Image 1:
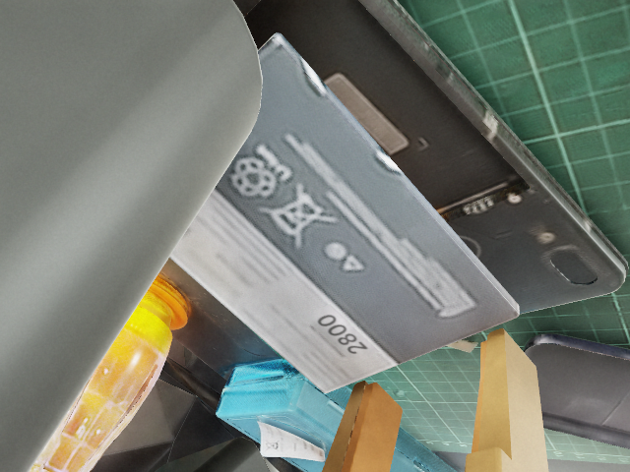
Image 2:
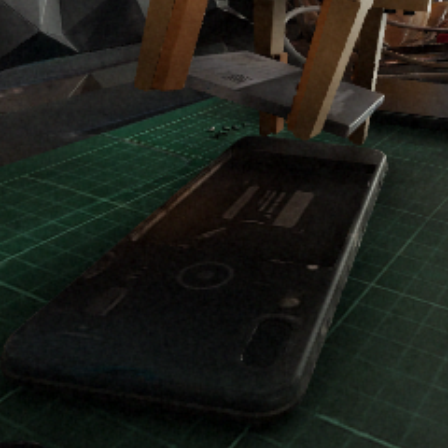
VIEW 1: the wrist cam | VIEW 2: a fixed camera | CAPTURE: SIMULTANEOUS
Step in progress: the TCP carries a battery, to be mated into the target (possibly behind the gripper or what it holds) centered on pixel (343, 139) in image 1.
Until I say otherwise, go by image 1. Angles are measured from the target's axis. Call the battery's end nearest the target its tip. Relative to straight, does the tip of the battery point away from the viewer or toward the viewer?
away
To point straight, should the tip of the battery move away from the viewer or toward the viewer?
toward
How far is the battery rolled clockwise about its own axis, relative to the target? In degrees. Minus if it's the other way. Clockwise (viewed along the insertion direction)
1
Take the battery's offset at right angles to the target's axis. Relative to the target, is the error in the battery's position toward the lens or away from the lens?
Toward the lens
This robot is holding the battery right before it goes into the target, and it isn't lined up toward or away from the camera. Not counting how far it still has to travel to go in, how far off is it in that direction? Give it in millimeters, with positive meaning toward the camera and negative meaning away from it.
+3 mm
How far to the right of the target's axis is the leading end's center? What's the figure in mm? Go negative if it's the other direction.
1
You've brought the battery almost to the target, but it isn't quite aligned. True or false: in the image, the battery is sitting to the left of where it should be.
False
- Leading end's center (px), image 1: [308, 246]
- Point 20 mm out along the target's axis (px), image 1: [323, 193]
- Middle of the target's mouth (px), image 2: [272, 195]
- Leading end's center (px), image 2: [285, 91]
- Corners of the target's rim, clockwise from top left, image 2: [125, 239], [231, 147], [377, 164], [334, 268]
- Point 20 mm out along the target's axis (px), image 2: [274, 142]
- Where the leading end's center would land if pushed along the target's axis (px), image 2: [281, 196]
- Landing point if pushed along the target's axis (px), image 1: [350, 133]
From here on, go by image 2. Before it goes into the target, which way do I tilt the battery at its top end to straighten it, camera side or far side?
Camera side
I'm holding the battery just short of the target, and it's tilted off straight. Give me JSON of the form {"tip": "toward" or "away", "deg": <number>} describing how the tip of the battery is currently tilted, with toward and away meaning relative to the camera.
{"tip": "toward", "deg": 4}
